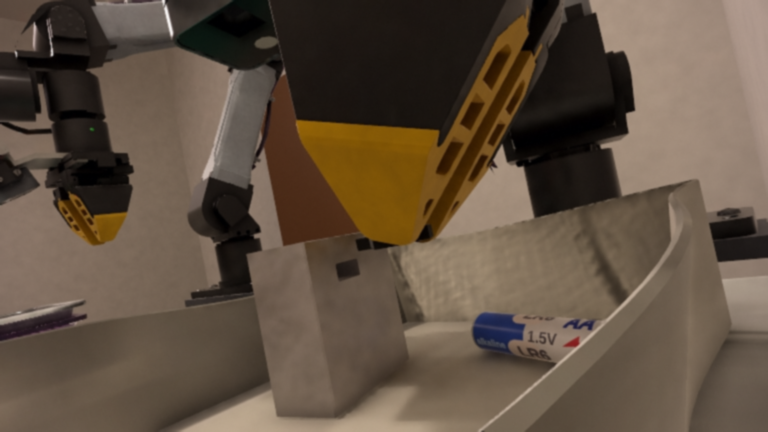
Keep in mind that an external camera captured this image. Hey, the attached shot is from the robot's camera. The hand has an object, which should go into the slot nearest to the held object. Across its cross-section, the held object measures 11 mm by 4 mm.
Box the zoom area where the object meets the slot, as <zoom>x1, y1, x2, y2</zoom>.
<zoom>300, 180, 480, 360</zoom>
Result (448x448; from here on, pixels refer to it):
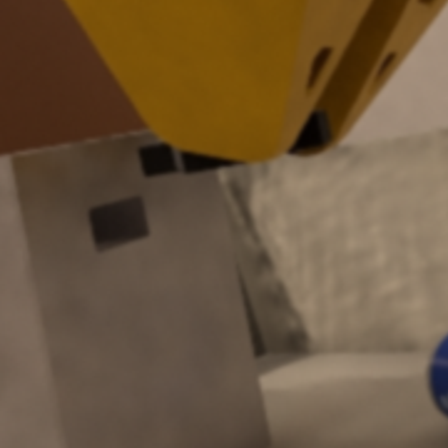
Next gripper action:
Turn the object 4.5 degrees clockwise, as seen from its back end. Shift the object 7.1 mm down in the image and 0.5 mm towards the camera. Then push it straight in.
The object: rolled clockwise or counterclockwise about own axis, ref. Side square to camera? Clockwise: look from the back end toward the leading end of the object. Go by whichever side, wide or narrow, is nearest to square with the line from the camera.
Counterclockwise
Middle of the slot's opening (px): (120, 223)
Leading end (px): (146, 160)
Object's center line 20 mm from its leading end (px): (293, 132)
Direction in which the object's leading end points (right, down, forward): [-0.87, 0.19, 0.46]
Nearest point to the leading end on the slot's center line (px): (154, 217)
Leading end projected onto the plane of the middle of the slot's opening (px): (112, 166)
